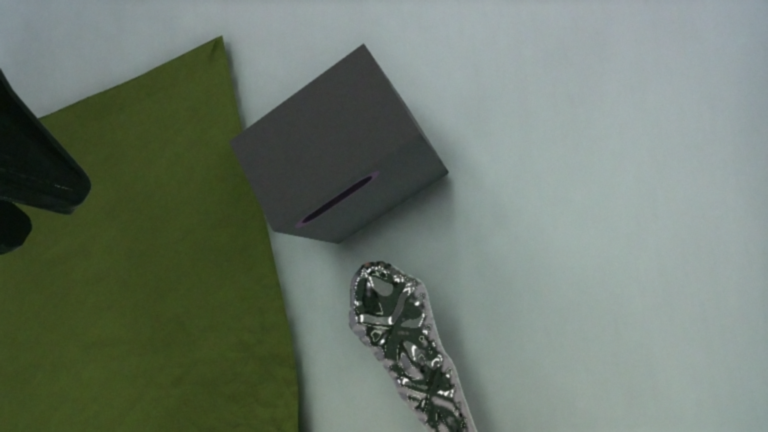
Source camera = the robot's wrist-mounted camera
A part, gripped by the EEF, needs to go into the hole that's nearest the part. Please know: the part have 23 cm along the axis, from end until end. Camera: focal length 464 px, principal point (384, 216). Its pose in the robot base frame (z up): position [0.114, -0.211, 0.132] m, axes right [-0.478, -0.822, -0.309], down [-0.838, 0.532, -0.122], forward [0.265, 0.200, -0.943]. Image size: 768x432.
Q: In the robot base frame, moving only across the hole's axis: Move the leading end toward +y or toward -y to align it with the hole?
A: -y
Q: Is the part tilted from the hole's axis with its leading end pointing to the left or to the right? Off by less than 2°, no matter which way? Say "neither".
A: neither
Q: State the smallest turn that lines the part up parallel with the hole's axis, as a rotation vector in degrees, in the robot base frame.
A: [0, 2, -1]
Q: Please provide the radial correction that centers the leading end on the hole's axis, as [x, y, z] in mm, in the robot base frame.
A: [0.0, -2.2, -0.4]
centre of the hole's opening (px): (336, 200)
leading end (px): (363, 264)
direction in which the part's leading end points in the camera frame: [-0.49, -0.84, 0.24]
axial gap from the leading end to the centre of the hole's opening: 22 mm
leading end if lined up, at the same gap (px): (369, 261)
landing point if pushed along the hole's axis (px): (330, 203)
